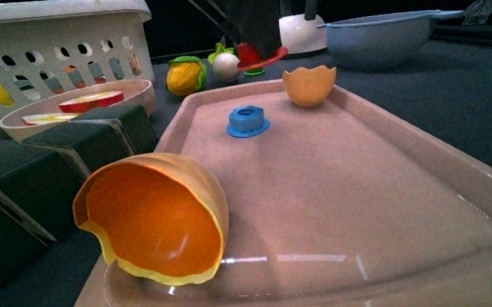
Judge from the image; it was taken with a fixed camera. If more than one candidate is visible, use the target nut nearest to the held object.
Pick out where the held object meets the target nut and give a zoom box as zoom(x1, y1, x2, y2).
zoom(210, 10, 340, 140)
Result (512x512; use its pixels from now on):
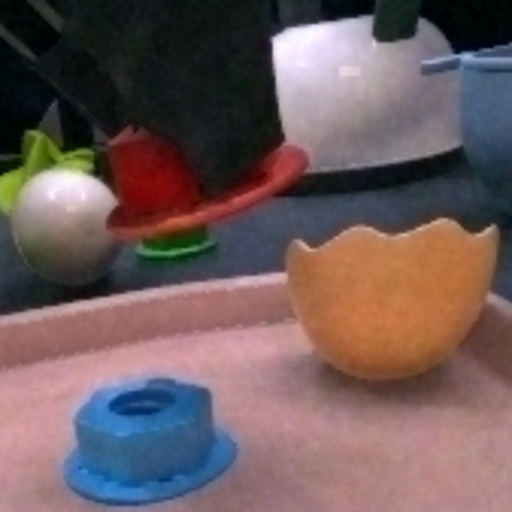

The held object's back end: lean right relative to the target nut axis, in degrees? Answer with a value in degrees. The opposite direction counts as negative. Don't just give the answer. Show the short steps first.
Bottom at [205, 199]
10 mm back along its center line: [189, 133]
If it were straight, that would be at [201, 130]
The difference has a component of 12.0 px left
At about 6.34 px/mm, that's 12.0 / 6.34 = 1.9 mm
Its back end leans asin(1.9 / 10) = 11° that way, so its bottom points right
Answer: -11

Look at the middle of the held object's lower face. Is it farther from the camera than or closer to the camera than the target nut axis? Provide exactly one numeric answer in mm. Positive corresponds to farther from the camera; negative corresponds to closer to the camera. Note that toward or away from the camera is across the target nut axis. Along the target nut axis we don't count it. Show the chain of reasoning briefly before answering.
Bottom at [205, 199], target nut at [142, 401]
Gap along the axis ≈ 32.4 mm
Pushed straight on, it lands at [219, 384]
Its miss has a component of 7.9 px farther from the camera
Scale that way ≈ 1.99 px/mm
Offset = 7.9 / 1.99 = 4.0 mm
Answer: 4.0

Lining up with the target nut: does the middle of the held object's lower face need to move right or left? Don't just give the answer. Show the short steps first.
Bottom at [205, 199], target nut at [142, 401]
Gap along the axis ≈ 32.4 mm
Pushed straight on, it lands at [219, 384]
Its miss has a component of 78.0 px right
Scale that way ≈ 5.31 px/mm
Offset = 78.0 / 5.31 = 14.7 mm
Answer: left
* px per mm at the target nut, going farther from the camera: 2.0
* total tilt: 11°
